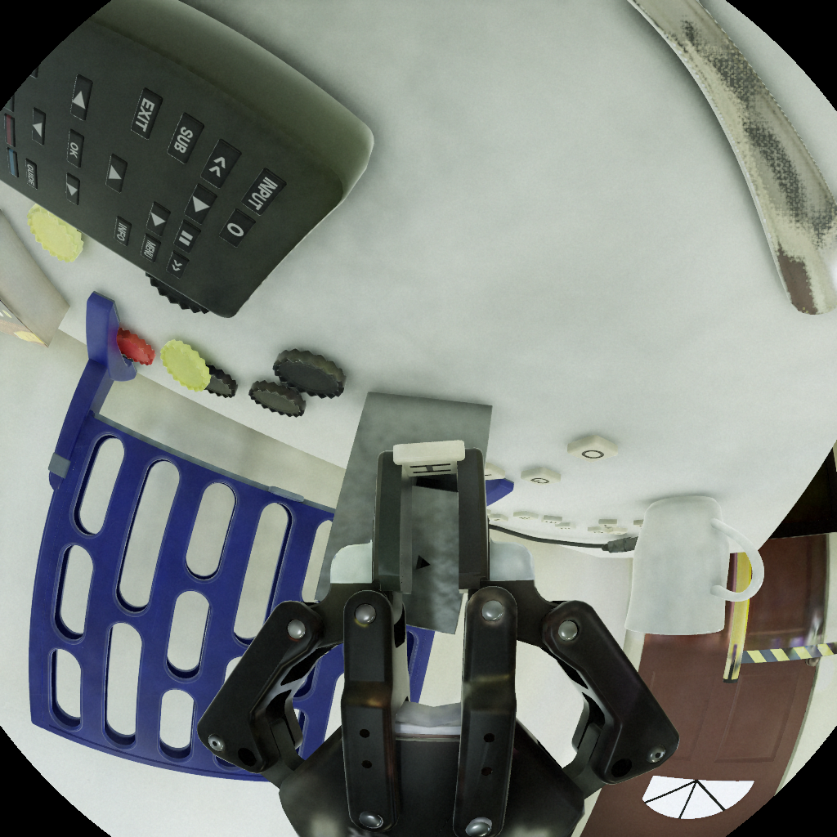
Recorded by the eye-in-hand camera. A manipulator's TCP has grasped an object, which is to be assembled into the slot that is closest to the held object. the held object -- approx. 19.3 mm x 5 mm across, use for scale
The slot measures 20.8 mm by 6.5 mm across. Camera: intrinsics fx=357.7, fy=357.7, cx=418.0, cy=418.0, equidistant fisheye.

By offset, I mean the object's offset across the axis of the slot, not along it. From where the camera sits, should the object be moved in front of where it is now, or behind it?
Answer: behind

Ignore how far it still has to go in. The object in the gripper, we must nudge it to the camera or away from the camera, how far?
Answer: Away from the camera, 3.2 mm.

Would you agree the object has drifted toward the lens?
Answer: Yes

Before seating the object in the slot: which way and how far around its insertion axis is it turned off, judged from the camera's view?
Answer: counterclockwise 13.4°

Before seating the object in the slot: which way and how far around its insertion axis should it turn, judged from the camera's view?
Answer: clockwise 13.4°

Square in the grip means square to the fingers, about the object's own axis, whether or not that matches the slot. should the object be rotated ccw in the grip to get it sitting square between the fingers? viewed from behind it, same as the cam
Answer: no

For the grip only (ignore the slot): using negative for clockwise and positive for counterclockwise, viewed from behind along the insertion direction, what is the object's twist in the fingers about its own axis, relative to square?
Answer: 1.9°

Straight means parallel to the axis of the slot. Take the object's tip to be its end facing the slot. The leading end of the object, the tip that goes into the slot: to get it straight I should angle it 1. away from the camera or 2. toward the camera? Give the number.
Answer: 2

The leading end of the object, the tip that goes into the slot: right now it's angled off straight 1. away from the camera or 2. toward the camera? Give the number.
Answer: 1
